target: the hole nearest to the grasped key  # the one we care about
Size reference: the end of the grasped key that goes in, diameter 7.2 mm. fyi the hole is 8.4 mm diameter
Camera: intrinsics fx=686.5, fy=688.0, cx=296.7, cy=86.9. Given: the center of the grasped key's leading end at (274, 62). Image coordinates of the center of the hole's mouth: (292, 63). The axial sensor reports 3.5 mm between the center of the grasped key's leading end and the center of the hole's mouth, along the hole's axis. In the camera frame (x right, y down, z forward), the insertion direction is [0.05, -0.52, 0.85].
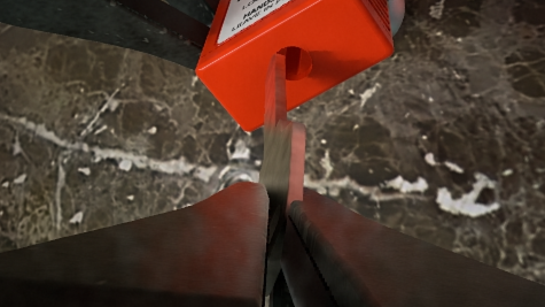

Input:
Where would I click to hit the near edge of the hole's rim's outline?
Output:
(295, 46)
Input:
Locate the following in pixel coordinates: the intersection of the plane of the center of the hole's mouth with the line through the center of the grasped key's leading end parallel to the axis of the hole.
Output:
(276, 54)
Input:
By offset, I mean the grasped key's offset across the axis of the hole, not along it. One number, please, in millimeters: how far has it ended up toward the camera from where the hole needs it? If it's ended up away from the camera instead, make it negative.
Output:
+1.7 mm
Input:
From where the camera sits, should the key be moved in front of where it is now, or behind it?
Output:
behind
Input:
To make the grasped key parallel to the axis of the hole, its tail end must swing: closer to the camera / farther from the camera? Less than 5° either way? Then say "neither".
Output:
neither
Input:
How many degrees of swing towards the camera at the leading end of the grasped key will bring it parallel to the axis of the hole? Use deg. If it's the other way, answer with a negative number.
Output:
1
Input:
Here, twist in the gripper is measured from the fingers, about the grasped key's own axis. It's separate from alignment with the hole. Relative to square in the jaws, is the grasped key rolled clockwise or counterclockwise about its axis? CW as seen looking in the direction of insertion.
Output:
clockwise
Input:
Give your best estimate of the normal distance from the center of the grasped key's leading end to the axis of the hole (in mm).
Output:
4.0
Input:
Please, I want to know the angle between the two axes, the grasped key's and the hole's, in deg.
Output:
5
